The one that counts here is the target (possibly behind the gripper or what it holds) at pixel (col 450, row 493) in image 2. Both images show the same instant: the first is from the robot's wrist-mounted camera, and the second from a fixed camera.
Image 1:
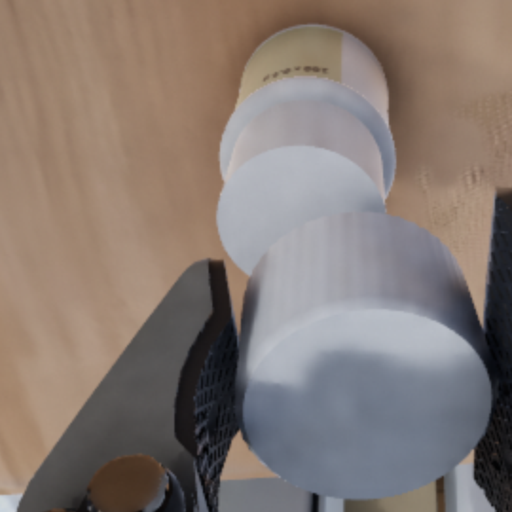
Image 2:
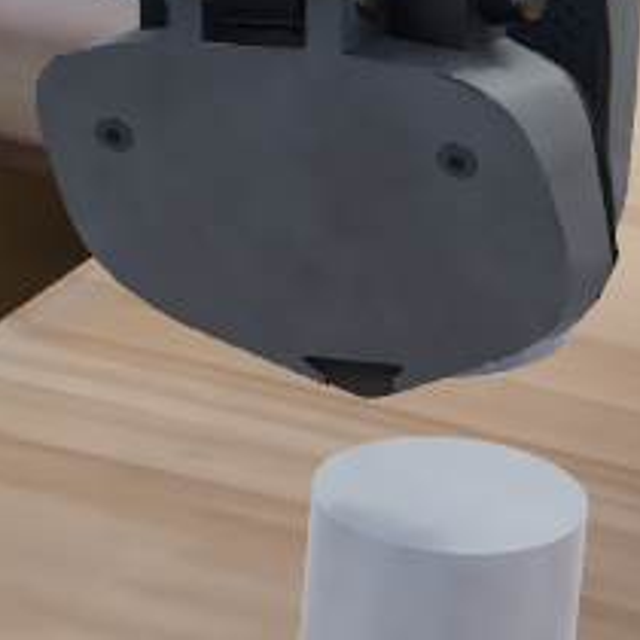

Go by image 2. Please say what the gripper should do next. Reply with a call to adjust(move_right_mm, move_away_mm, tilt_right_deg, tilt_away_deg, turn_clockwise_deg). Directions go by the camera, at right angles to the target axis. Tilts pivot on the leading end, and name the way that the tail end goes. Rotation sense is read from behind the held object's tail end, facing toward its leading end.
adjust(5.5, 8.5, 1, 4, 0)
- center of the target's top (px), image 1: (302, 223)
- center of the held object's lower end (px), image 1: (356, 311)
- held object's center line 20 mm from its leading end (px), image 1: (366, 392)
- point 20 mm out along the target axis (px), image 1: (296, 282)
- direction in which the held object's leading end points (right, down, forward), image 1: [-0.08, -0.51, 0.85]
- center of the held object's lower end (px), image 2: (419, 303)
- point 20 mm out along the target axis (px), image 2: (464, 334)
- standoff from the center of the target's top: 26.8 mm
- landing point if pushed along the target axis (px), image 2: (400, 520)
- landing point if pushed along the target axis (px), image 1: (355, 228)

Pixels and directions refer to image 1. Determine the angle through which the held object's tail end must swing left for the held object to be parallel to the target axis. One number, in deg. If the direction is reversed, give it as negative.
4

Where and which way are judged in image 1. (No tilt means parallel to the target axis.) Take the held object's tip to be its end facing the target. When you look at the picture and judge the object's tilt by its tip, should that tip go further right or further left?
The tip should go further right.
